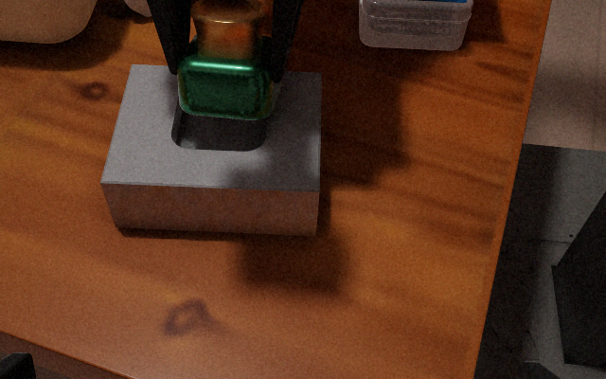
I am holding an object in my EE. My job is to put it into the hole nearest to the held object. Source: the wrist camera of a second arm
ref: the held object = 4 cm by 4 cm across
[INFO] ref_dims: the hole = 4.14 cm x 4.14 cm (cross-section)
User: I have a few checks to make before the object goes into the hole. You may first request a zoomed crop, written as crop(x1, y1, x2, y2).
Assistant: crop(120, 0, 340, 220)
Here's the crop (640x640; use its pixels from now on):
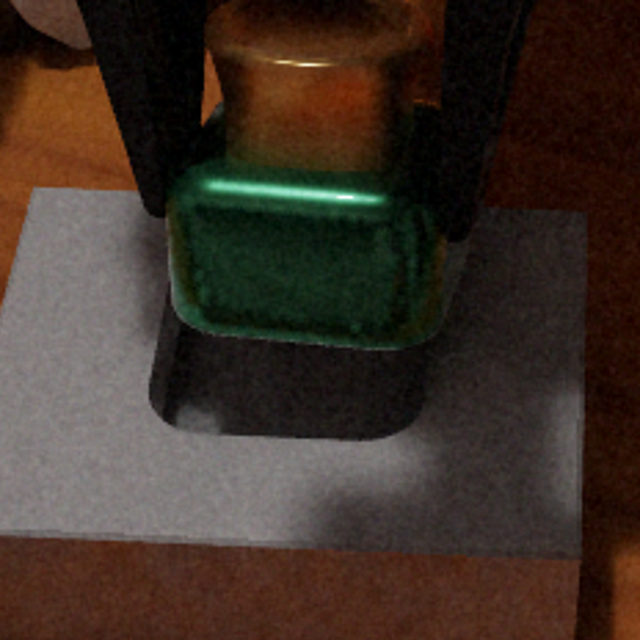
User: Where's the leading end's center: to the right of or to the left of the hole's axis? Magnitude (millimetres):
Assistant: 5 mm right
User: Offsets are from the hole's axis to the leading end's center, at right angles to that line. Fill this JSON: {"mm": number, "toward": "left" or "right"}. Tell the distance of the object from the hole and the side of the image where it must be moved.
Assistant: {"mm": 5, "toward": "left"}
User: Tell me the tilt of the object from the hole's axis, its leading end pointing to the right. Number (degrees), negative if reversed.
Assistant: -3
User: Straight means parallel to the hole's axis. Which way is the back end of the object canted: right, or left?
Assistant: It's canted right.
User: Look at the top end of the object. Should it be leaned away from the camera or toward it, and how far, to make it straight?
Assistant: Toward the camera, 19 degrees
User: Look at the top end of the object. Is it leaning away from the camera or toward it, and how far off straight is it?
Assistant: Away from the camera, 19 degrees
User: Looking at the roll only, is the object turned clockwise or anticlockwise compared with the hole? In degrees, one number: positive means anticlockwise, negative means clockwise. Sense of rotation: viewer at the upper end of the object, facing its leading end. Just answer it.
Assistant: -6
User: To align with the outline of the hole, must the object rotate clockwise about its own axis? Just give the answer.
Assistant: No
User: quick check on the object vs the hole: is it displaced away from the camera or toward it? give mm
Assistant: away from the camera, 1 mm
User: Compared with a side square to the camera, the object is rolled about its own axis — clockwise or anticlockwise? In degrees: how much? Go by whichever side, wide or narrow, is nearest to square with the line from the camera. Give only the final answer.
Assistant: 13° clockwise
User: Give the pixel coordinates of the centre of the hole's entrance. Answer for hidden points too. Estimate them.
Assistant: (295, 334)
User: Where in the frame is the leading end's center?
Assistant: (325, 287)
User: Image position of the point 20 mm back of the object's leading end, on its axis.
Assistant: (322, 162)
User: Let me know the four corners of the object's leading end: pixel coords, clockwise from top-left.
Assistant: (231, 221), (473, 243), (431, 361), (162, 335)
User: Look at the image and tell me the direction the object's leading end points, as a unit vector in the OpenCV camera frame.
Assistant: [-0.04, 0.82, 0.57]
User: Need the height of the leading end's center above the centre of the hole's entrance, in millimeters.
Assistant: 8
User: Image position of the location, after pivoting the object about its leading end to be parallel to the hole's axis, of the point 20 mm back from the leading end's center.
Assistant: (318, 188)
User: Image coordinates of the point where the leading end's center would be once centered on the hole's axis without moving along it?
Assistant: (291, 295)
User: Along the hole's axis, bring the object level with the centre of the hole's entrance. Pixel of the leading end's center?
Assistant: (328, 325)
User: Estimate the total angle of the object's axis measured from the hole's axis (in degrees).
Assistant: 19
